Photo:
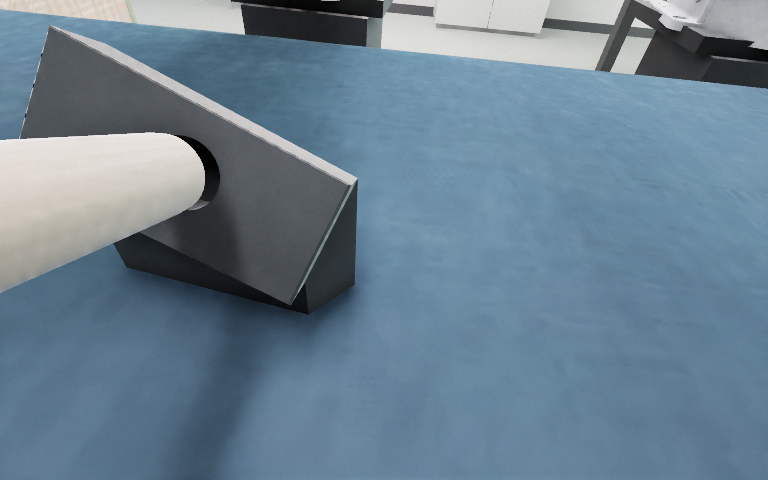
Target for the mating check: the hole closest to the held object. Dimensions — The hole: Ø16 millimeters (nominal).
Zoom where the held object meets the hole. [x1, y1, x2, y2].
[0, 0, 380, 380]
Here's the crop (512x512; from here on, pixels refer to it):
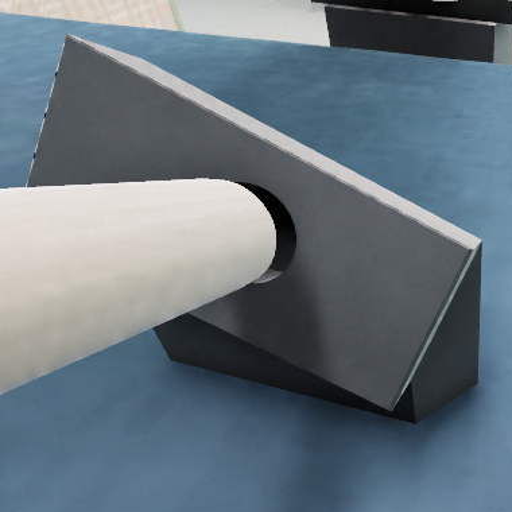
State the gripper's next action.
Shift the held object 1 mm toward the bottom of the picture and 3 mm to the far side. Then guide it straight in.
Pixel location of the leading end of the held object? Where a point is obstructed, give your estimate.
x=232, y=232
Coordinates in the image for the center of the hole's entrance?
x=246, y=233
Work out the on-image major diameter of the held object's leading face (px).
106
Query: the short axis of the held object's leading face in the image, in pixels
89
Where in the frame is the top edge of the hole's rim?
x=232, y=182
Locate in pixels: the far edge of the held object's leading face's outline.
x=186, y=238
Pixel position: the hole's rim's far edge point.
x=198, y=241
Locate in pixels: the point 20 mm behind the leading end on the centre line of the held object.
x=121, y=253
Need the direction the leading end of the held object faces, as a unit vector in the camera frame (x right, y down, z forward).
[0.04, -0.29, 0.96]
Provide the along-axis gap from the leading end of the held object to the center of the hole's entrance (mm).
9
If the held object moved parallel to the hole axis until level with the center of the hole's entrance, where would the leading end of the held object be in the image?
x=264, y=227
